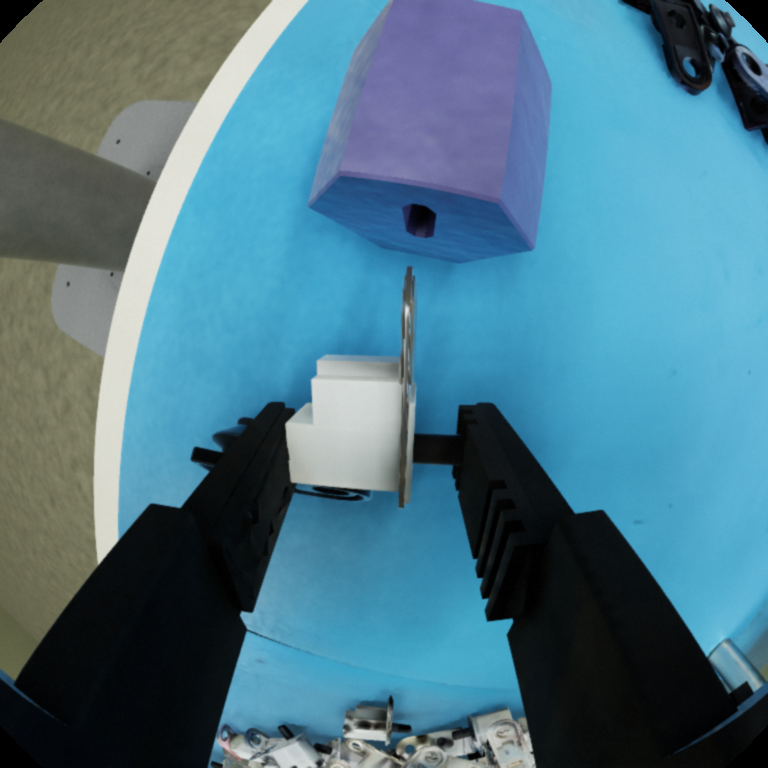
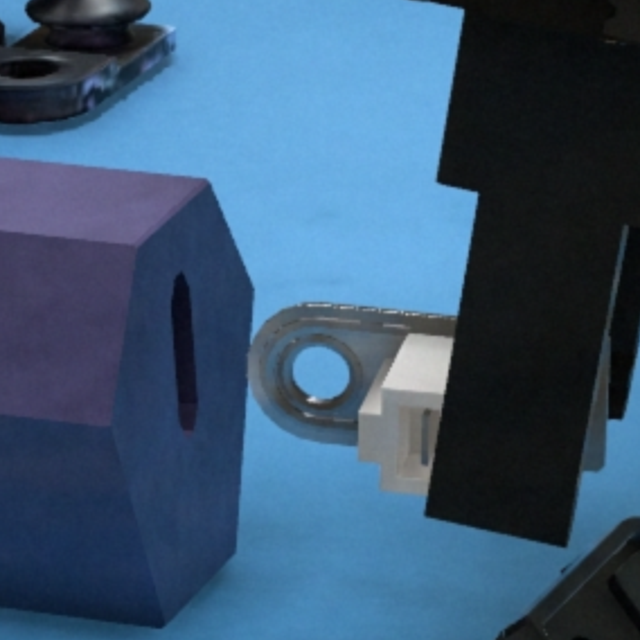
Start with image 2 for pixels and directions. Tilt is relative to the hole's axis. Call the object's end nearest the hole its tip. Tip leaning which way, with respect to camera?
Toward the camera.
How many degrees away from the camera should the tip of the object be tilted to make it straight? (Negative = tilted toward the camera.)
11°
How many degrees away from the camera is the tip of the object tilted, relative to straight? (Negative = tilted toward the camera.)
-11°
